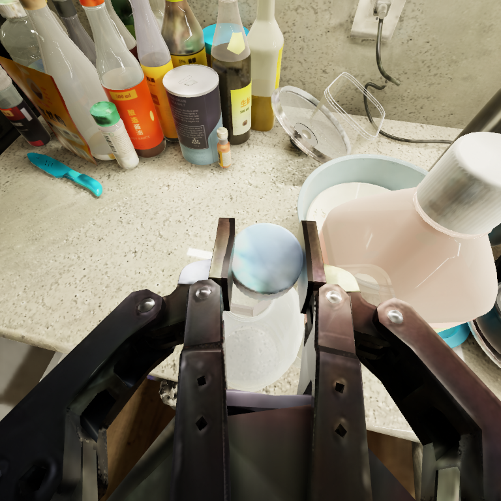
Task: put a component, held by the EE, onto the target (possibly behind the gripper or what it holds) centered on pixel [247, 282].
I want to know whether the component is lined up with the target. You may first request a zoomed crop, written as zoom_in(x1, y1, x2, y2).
zoom_in(170, 210, 310, 350)
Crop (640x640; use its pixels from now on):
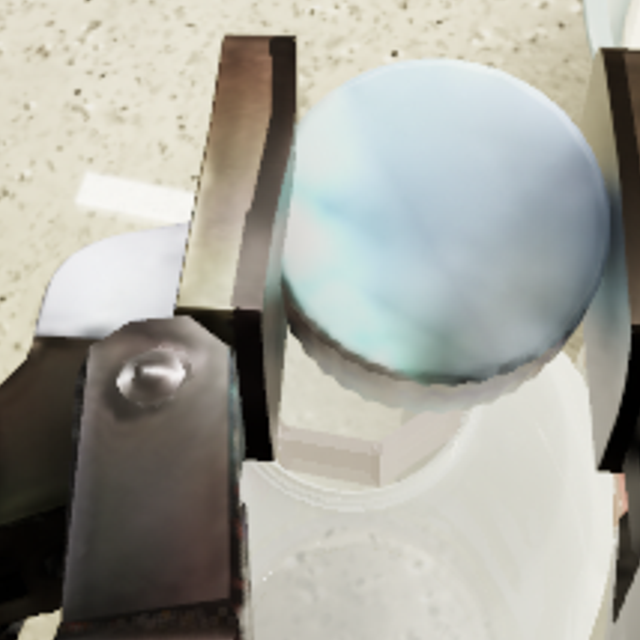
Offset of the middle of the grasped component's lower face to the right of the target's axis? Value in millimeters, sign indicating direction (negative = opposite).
+7.5
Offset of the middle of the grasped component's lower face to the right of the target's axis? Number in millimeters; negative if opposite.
+7.5
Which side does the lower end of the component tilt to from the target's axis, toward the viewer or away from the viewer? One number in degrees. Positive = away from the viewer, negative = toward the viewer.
+9
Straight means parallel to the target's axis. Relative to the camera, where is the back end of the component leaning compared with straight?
Toward the camera
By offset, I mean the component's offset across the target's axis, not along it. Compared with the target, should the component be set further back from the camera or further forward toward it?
Further forward
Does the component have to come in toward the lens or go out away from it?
in
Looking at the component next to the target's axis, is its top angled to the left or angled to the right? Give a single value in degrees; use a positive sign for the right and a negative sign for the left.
+1
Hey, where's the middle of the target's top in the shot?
(353, 331)
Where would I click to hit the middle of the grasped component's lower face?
(429, 256)
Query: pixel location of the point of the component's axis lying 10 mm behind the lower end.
(435, 226)
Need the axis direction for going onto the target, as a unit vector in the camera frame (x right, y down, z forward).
[-0.01, 0.50, 0.87]
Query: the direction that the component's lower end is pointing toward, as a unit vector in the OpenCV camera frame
[-0.01, 0.35, 0.94]
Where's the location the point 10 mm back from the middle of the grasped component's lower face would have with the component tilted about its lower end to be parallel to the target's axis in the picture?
(434, 210)
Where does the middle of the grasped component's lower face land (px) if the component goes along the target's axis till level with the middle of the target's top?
(427, 279)
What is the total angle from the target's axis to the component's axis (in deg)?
9°
